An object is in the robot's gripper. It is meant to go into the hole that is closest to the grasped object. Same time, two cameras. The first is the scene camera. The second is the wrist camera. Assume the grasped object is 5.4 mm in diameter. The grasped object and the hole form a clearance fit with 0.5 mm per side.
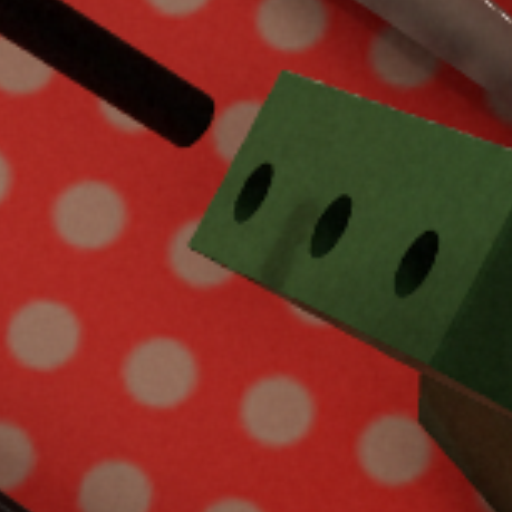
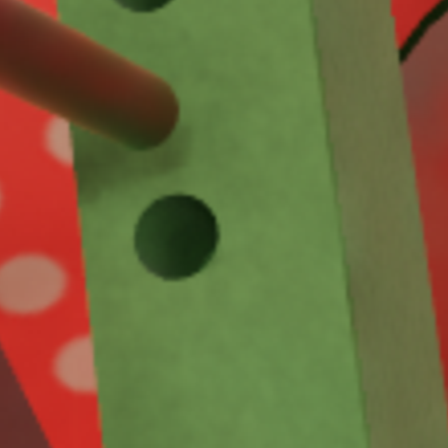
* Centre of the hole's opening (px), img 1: [330, 226]
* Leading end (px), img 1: [196, 122]
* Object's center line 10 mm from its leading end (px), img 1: [109, 67]
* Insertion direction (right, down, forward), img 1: [0.80, 0.45, 0.41]
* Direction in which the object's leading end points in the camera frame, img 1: [0.72, 0.46, 0.52]
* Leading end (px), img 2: [141, 111]
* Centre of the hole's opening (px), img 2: [176, 236]
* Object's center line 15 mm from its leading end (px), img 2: [83, 82]
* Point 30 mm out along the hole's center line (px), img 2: [34, 135]
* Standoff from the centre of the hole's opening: 13.7 mm
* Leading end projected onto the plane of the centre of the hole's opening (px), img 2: [200, 159]
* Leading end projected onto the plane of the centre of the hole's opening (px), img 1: [322, 193]

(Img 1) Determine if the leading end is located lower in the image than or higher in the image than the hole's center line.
Higher

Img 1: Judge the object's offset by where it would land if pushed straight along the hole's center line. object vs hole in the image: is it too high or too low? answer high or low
high

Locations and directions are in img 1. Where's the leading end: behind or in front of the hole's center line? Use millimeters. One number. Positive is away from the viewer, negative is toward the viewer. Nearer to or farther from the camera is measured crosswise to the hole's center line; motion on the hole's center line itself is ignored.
+5.4

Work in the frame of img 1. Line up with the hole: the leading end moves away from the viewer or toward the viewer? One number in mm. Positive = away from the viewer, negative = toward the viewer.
-5.4

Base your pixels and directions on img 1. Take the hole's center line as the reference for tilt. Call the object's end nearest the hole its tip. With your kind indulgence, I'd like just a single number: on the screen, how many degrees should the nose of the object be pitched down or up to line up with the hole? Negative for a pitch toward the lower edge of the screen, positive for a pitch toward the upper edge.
+3.1°

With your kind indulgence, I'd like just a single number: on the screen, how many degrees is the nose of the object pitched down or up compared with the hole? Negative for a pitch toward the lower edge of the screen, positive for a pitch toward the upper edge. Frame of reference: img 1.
-3.1°

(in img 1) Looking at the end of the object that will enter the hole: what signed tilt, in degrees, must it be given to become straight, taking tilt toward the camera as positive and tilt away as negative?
7.7°

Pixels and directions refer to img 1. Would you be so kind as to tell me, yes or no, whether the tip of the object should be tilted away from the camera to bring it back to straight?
No

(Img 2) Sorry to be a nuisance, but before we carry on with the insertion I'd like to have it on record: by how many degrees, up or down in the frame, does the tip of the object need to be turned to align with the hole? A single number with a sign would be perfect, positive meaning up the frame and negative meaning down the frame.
-7.6°

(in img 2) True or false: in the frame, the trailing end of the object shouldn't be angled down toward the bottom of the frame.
True
